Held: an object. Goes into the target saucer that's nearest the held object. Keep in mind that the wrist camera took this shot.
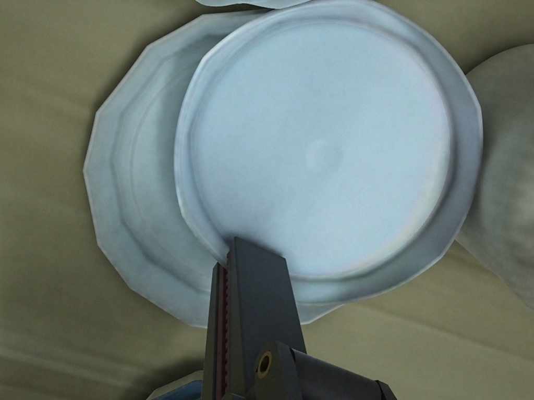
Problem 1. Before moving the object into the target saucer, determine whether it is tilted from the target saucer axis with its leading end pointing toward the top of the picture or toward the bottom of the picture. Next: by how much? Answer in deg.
5° down
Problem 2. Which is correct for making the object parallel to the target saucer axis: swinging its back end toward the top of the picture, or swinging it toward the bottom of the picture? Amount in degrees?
5° down
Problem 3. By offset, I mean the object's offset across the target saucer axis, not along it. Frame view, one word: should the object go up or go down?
down
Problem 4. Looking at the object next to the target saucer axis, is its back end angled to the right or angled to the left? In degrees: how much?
7° left
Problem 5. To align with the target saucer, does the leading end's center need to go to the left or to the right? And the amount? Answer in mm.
22.1 mm left
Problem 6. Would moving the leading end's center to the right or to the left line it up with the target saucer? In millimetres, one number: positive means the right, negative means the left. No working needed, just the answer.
-22.1
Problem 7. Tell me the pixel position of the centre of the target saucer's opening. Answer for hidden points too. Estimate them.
(261, 187)
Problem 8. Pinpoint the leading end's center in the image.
(323, 155)
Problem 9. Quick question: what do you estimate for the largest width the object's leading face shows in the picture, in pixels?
268
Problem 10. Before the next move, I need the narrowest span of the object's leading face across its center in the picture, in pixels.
256
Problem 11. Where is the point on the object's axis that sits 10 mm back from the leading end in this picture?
(326, 159)
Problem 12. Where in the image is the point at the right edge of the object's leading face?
(454, 153)
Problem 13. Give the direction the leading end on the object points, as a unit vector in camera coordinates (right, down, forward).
[-0.03, -0.24, 0.97]
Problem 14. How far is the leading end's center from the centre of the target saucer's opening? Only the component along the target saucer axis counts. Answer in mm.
11.1 mm
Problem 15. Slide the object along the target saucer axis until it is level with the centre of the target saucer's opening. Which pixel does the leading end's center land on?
(316, 149)
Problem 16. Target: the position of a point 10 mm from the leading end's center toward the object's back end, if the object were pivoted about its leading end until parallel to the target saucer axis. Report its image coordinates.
(329, 162)
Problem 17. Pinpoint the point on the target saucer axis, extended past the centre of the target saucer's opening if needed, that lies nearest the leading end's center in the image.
(265, 195)
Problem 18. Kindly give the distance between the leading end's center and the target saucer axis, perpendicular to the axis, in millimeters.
26.7
